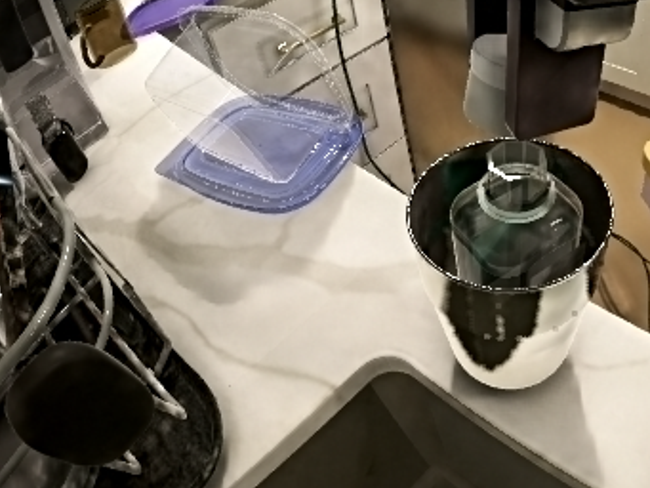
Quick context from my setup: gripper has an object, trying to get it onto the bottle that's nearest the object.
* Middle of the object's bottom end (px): x=505, y=113
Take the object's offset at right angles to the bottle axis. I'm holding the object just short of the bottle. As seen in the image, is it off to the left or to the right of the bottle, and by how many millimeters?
To the left, 2.7 mm
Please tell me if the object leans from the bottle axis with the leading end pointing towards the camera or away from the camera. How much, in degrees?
Towards, 5°
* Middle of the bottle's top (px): x=516, y=158
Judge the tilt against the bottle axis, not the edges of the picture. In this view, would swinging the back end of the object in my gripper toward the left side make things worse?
No
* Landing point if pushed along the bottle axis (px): x=507, y=160
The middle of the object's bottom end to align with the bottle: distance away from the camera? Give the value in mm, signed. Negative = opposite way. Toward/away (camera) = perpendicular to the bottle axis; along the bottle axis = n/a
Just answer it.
0.8
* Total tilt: 12°
